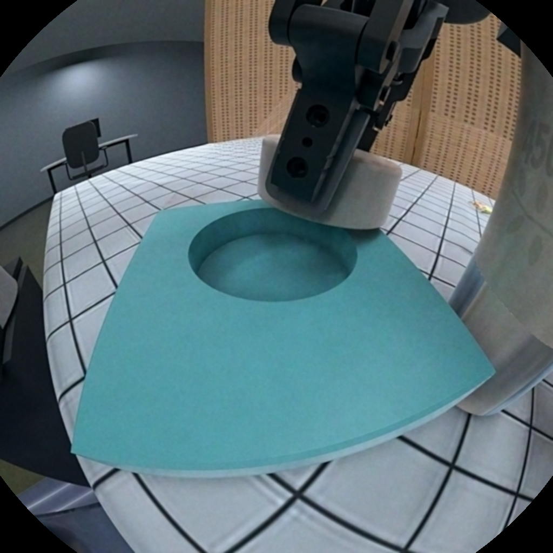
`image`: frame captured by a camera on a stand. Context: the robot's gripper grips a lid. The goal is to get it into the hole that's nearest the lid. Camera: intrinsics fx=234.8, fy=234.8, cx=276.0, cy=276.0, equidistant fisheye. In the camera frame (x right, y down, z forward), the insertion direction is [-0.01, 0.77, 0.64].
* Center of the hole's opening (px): x=272, y=240
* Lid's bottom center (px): x=323, y=198
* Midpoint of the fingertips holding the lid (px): x=322, y=184
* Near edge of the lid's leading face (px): x=328, y=225
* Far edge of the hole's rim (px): x=281, y=207
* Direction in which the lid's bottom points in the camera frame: [-0.13, 0.78, 0.61]
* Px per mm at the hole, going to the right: 2.5
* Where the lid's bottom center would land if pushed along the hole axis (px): x=321, y=215
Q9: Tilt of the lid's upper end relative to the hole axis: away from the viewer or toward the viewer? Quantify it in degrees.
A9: 3° away
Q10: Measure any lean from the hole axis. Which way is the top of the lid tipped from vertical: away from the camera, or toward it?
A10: away
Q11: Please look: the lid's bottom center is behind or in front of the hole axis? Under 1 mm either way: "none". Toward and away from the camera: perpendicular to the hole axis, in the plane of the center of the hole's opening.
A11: Behind
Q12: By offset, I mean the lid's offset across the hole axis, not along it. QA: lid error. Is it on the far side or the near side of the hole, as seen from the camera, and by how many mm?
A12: Far side, 28.4 mm
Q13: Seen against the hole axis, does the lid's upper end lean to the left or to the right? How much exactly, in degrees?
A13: 7° right
